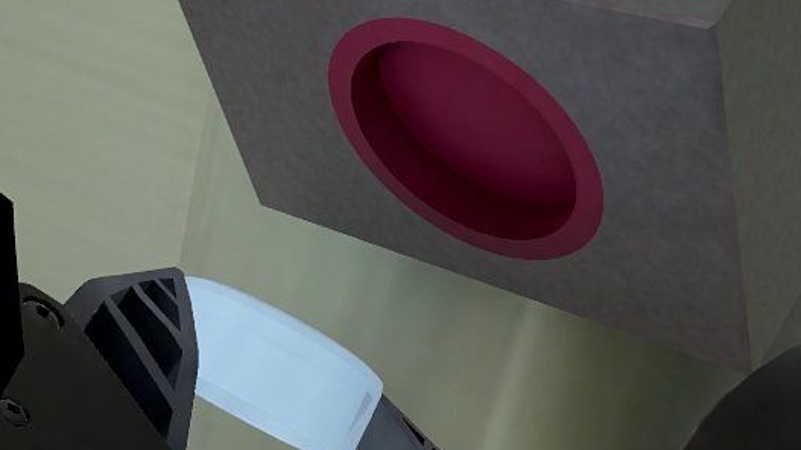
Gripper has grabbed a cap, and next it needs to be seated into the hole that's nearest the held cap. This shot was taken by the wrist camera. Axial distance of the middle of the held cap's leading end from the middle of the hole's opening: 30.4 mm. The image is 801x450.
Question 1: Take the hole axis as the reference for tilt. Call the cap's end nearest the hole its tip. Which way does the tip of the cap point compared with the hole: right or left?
Left
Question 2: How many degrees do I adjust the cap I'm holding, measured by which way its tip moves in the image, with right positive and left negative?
11°
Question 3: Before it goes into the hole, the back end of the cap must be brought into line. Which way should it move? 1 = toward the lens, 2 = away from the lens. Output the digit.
1
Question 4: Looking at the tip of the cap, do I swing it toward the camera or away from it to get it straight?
Away
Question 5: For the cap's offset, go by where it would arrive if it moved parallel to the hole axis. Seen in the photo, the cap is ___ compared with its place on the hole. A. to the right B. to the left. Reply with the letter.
B
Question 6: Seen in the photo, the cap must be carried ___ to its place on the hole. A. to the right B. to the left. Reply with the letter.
A
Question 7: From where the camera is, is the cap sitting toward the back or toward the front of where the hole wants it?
back
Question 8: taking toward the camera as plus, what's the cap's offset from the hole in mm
-18.2 mm
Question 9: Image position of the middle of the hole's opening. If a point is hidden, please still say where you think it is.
x=458, y=144
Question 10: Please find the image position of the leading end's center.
x=283, y=329
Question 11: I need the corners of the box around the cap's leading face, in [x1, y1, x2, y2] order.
[182, 271, 386, 384]
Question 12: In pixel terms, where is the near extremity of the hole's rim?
x=509, y=83
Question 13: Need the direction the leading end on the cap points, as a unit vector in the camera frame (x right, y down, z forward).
[0.47, -0.84, 0.27]
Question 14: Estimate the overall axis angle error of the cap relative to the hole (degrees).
19
